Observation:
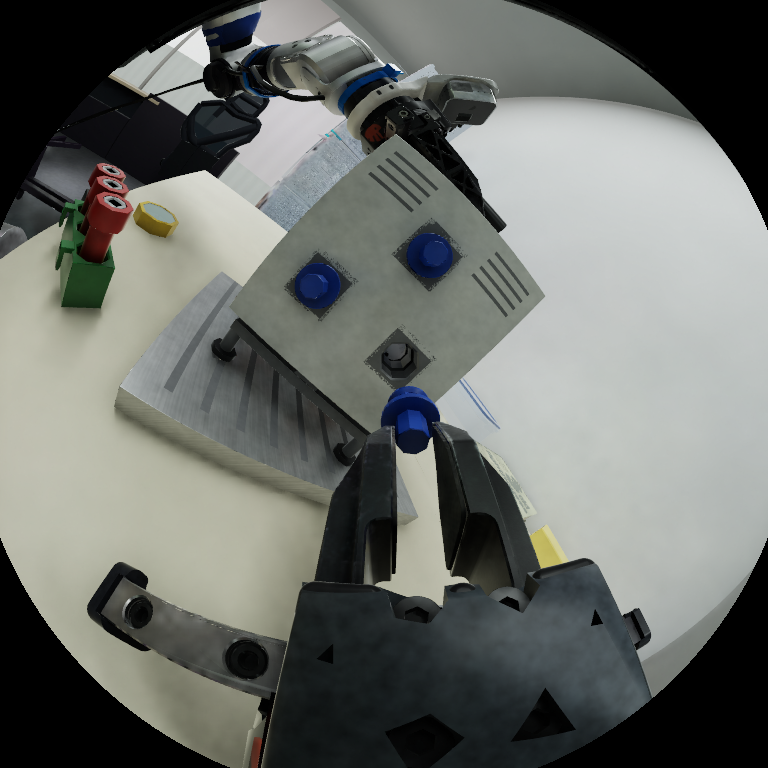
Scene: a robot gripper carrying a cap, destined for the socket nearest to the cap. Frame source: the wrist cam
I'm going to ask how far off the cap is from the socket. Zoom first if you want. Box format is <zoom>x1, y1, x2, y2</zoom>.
<zoom>340, 290, 500, 450</zoom>
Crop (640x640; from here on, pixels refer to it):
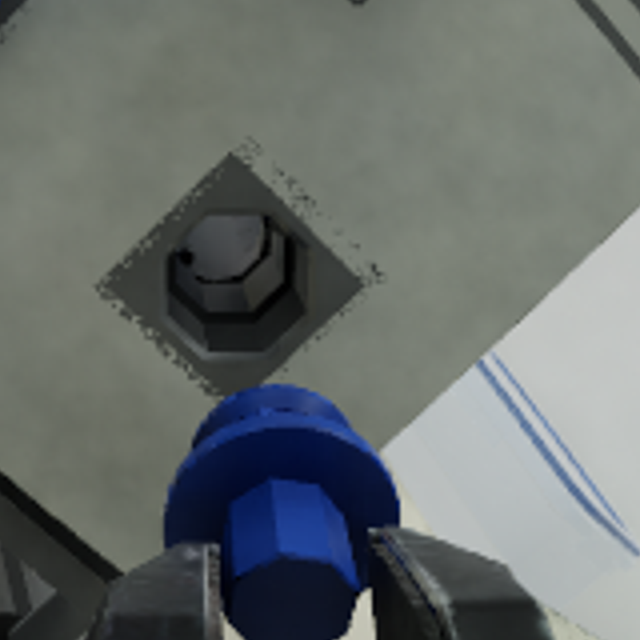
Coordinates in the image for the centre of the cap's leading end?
(272, 451)
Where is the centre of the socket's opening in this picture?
(237, 286)
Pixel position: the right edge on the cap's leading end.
(350, 431)
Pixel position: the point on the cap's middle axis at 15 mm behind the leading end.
(282, 527)
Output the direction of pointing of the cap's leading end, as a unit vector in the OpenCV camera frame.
[0.01, -0.43, 0.90]
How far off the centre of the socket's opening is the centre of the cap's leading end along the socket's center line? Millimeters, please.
32.2 mm
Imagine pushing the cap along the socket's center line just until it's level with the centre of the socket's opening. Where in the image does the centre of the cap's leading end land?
(245, 354)
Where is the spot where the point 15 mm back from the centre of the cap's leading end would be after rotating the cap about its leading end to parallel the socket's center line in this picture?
(290, 515)
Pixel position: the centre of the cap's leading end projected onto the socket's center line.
(263, 369)
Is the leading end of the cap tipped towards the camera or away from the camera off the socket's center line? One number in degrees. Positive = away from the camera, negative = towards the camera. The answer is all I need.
-4
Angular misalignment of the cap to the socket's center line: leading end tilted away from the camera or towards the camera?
Towards
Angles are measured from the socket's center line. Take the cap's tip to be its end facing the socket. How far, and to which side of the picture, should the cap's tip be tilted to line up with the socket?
4° to the left
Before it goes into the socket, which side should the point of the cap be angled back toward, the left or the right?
It should be angled back toward the left.
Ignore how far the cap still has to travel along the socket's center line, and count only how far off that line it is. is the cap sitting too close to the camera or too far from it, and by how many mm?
too far from the camera, 9.4 mm
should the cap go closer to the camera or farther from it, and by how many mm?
closer to the camera, 9.4 mm
